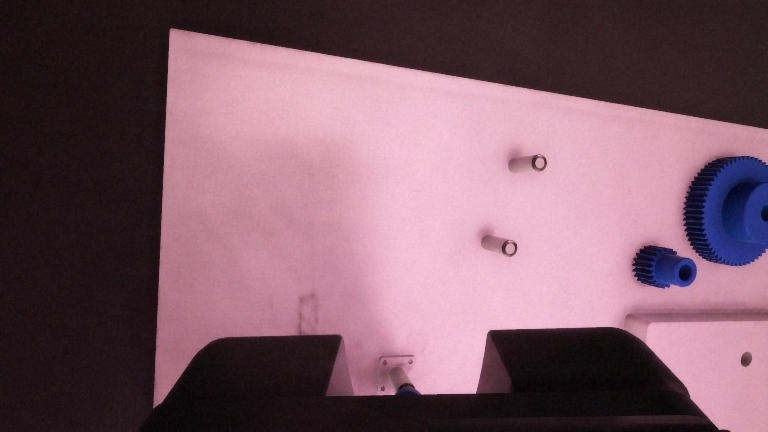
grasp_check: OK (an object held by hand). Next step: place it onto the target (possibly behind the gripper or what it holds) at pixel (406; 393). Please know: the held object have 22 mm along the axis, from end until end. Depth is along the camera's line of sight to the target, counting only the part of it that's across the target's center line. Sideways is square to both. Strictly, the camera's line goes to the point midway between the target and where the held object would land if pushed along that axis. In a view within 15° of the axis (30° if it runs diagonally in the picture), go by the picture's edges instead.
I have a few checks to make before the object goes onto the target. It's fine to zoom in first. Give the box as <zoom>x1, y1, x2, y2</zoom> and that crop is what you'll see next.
<zoom>350, 330, 450, 430</zoom>
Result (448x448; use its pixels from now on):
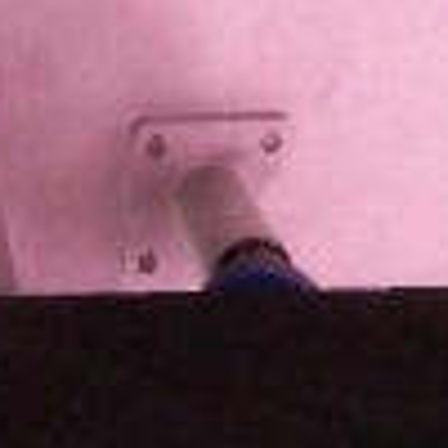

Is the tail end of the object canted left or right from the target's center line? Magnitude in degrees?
left, 10°

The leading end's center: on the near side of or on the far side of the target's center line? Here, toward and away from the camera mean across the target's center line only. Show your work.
Leading end at (260, 334), target at (254, 282)
Gap along the axis ≈ 2.2 mm
Pushed straight on, it lands at (253, 320)
Its miss has a component of 32.0 px to the far side
Scale that way ≈ 9.47 px/mm
Offset = 32.0 / 9.47 = 3.4 mm
So: far side

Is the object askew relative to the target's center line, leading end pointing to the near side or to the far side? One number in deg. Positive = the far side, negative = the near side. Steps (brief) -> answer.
Leading end at (260, 334)
10 mm back along its center line: (263, 384)
If it were straight, that would be at (295, 399)
The difference has a component of 26.1 px to the near side
At about 10.14 px/mm, that's 26.1 / 10.14 = 2.6 mm
Its tail end leans asin(2.6 / 10) = 15° that way, so its leading end points to the far side
So: 15
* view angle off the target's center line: 35°
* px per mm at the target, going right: 10.7
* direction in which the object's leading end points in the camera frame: [0.04, 0.07, 1.00]
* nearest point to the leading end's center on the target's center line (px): (261, 294)
